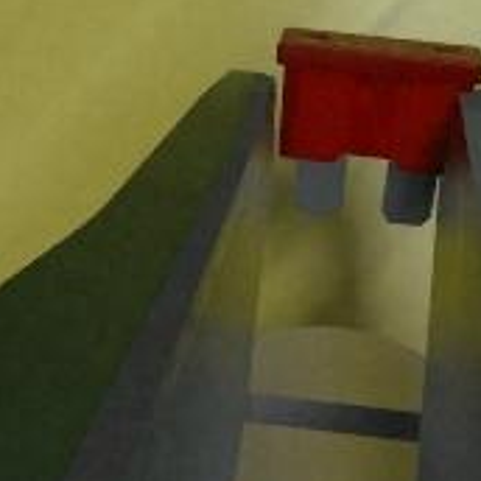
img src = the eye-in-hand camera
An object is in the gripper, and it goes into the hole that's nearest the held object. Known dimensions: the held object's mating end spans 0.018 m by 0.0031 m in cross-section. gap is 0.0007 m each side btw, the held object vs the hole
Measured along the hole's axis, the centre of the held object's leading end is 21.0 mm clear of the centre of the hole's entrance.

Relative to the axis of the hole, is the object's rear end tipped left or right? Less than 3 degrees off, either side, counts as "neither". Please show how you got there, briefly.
Leading end at (360, 218)
10 mm back along its center line: (370, 134)
If it were straight, that would be at (371, 130)
The difference has a component of 0.0 px right
At about 10.0 px/mm, that's 0.0 / 10.0 = 0.0 mm
Its rear end leans asin(0.0 / 10) = 0° that way
Final answer: neither
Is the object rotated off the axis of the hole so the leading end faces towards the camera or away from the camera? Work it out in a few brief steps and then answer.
If it were straight, the object would be seen about 63° from end-on
It's seen about 57° from end-on
Its rear end leans 63 - 57 = 6° towards the camera, so its leading end points away from the camera
Final answer: away
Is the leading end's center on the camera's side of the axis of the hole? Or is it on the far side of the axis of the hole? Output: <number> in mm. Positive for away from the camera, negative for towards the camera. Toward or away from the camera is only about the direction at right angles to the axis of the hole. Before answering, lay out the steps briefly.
Leading end at (360, 218), hole at (335, 417)
Gap along the axis ≈ 21.0 mm
Pushed straight in, it lands at (340, 380)
Its miss has a component of 37.2 px away from the camera
Scale that way ≈ 6.08 px/mm
Offset = 37.2 / 6.08 = 6.1 mm
Final answer: +6.1
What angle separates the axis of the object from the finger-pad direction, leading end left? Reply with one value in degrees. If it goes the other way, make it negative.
0
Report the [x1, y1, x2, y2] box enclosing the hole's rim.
[242, 392, 427, 443]
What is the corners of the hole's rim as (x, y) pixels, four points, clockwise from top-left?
(249, 392), (424, 413), (427, 443), (242, 421)
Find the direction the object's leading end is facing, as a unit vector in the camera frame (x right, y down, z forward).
[-0.08, 0.89, 0.44]
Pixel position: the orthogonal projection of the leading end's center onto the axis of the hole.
(356, 246)
